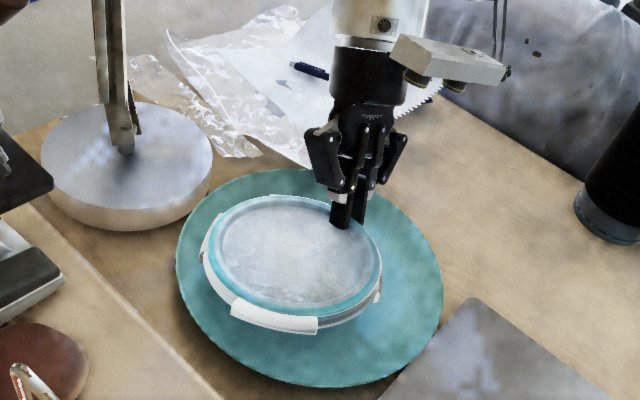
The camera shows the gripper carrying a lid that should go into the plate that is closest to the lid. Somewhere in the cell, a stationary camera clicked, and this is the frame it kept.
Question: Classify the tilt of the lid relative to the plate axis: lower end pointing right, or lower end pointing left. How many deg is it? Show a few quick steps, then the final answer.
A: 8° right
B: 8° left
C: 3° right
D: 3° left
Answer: Lower end at [291, 263]
20 mm back along its center line: [294, 248]
If it were straight, that would be at [295, 250]
The difference has a component of 1.1 px left
At about 1.08 px/mm, that's 1.1 / 1.08 = 1.0 mm
Its tail end leans asin(1.0 / 20) = 3° that way, so its lower end points right
So: C
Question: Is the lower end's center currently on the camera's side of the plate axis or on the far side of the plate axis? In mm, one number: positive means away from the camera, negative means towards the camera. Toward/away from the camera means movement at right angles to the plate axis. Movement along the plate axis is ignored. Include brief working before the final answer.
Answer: Lower end at [291, 263], plate at [315, 261]
Gap along the axis ≈ 12.2 mm
Pushed straight in, it lands at [289, 271]
Its miss has a component of 17.0 px towards the camera
Scale that way ≈ 0.79 px/mm
Offset = 17.0 / 0.79 = 21.5 mm
So: -21.5
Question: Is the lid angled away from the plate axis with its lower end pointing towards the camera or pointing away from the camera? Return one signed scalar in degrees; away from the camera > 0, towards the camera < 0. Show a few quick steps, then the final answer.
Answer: Lower end at [291, 263]
20 mm back along its center line: [294, 248]
If it were straight, that would be at [295, 250]
The difference has a component of 2.1 px away from the camera
At about 0.82 px/mm, that's 2.1 / 0.82 = 2.6 mm
Its tail end leans asin(2.6 / 20) = 7° that way, so its lower end points towards the camera
So: -7
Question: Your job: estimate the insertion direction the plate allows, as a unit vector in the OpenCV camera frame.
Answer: [-0.20, 0.70, 0.69]
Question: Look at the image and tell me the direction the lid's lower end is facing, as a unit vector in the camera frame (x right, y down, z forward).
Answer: [-0.17, 0.79, 0.59]
